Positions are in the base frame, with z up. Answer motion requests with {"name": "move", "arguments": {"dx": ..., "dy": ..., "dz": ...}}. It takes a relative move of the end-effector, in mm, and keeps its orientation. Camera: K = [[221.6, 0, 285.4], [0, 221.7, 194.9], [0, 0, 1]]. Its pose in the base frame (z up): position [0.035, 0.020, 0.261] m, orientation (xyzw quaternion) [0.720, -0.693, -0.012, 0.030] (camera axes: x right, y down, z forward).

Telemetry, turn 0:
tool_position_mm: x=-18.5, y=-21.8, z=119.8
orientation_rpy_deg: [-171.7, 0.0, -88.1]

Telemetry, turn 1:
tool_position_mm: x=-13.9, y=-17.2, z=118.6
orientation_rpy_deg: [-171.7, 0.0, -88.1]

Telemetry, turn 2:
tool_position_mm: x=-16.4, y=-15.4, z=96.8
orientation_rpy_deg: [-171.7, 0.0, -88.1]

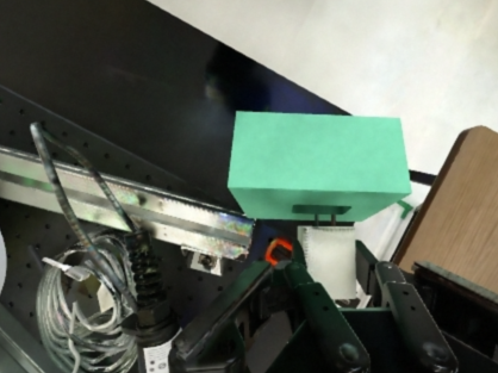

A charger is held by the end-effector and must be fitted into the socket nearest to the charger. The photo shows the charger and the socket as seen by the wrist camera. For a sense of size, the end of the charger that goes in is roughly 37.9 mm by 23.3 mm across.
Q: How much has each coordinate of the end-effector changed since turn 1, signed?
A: x=-2.5, y=1.8, z=-21.8
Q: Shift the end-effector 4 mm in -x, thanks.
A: {"name": "move", "arguments": {"dx": -4.0, "dy": 0.0, "dz": 0.0}}
